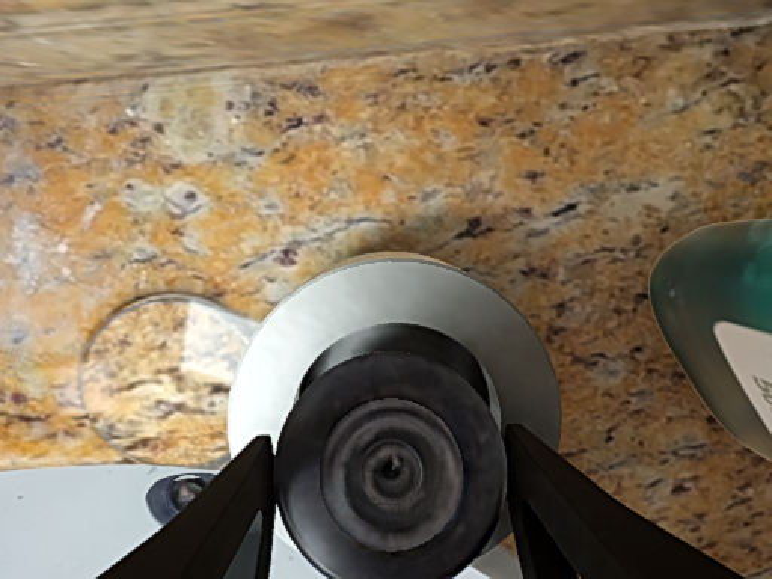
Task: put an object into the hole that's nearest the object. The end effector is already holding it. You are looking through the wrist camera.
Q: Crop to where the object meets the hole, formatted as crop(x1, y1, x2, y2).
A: crop(200, 109, 670, 579)
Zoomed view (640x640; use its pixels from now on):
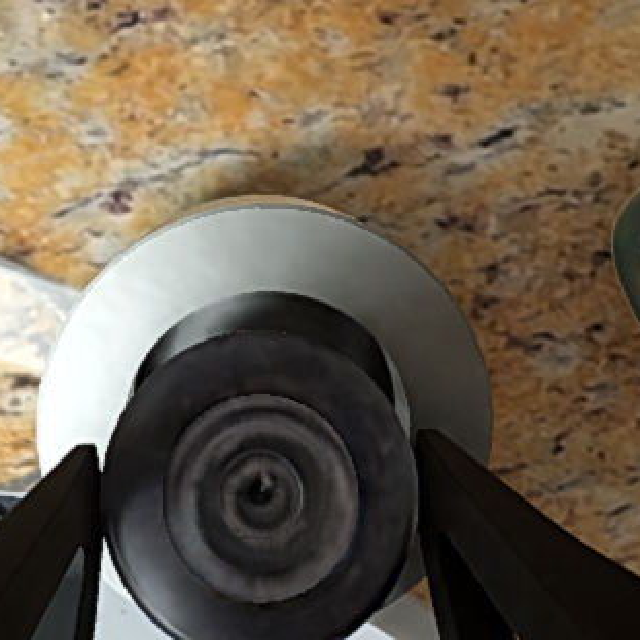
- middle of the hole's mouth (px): (266, 432)
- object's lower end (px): (258, 485)
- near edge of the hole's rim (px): (253, 291)
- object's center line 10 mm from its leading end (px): (259, 490)
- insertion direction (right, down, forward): [-0.03, -0.12, 0.99]
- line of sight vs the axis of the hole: 22°
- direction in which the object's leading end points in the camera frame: [0.00, 0.26, 0.97]
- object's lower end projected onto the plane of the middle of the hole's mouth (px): (256, 454)
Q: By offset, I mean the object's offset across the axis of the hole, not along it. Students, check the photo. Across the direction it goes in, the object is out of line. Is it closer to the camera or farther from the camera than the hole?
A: Farther
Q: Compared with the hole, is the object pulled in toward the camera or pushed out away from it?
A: Pushed out
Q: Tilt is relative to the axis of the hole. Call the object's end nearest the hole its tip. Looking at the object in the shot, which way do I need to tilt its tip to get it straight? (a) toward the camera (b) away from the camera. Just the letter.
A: a
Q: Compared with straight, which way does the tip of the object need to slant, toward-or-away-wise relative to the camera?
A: Toward the camera
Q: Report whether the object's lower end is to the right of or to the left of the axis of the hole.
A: left
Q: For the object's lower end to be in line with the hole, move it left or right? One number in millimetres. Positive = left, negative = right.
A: -2.2
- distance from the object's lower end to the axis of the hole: 4.5 mm
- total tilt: 22°
